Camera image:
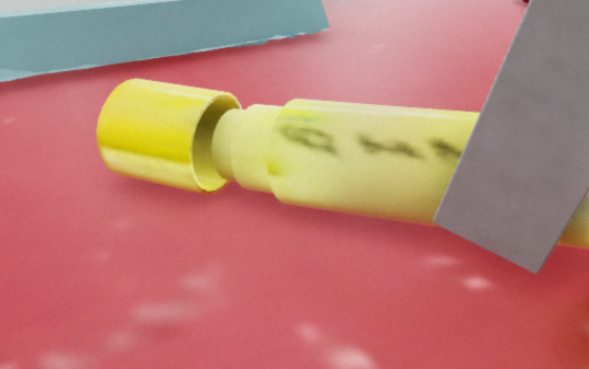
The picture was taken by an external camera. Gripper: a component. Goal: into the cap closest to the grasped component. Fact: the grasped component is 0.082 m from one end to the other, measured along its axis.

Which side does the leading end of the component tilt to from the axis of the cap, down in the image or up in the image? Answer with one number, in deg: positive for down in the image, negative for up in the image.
+3

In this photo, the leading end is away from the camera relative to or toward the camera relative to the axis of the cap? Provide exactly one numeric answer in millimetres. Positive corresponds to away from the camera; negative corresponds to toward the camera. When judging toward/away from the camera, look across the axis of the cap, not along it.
+4.4

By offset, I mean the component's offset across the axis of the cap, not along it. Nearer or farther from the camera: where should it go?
nearer

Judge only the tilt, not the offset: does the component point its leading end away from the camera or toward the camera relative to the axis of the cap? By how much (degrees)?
away, 3 degrees

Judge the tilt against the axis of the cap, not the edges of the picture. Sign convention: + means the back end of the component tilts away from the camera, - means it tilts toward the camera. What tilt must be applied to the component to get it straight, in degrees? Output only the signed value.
+3
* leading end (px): (232, 144)
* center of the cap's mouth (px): (218, 143)
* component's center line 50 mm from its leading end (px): (437, 167)
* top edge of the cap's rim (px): (227, 98)
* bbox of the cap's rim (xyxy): [191, 97, 241, 188]
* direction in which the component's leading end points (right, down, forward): [-0.92, -0.10, 0.37]
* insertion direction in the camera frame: [-0.93, -0.16, 0.32]
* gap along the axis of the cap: 1.2 mm
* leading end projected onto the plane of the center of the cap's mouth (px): (228, 143)
